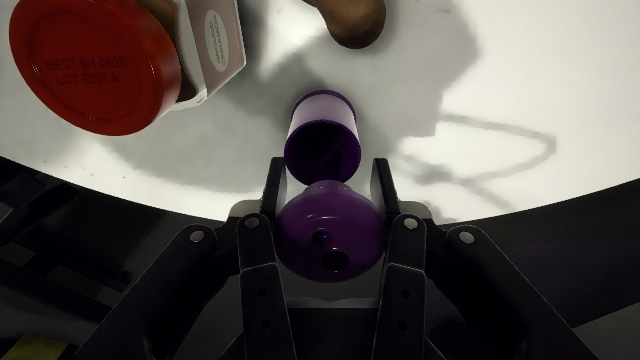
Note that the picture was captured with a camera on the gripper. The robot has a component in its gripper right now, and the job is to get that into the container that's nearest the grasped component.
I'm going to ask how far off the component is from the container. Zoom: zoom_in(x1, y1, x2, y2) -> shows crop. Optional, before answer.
zoom_in(210, 40, 440, 270)
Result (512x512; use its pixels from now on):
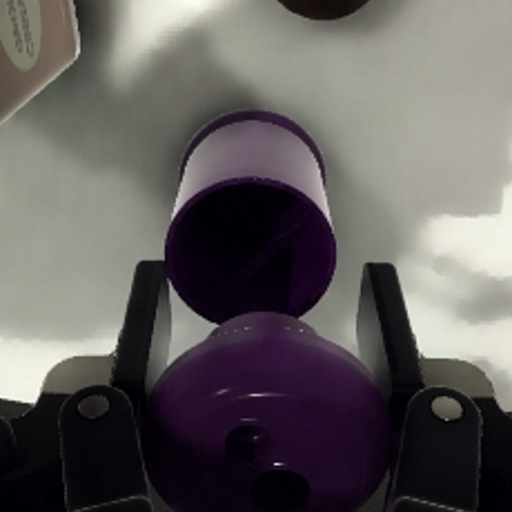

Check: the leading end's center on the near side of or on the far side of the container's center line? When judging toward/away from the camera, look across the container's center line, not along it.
far side

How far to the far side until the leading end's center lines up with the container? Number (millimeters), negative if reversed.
-9.5

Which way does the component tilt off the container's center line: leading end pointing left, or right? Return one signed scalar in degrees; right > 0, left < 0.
-1

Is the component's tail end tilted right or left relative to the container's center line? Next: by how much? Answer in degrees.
right, 1 deg

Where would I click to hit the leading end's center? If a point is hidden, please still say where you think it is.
[263, 369]

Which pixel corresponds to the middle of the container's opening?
[250, 259]

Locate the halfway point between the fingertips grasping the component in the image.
[263, 291]

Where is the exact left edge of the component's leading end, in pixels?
[195, 369]

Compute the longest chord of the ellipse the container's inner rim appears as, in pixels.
159 px

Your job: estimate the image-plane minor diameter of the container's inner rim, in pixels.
142 px

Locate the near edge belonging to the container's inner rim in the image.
[250, 183]

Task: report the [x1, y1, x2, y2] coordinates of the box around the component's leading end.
[195, 312, 331, 421]

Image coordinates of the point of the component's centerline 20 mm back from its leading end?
[265, 433]

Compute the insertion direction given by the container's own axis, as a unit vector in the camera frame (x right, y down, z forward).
[0.02, -0.53, 0.85]

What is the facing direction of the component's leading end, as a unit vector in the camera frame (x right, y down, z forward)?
[0.00, -0.53, 0.85]

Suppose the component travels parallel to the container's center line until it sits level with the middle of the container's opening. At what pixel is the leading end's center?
[262, 292]

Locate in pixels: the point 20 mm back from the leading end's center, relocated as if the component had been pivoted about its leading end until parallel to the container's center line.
[263, 433]
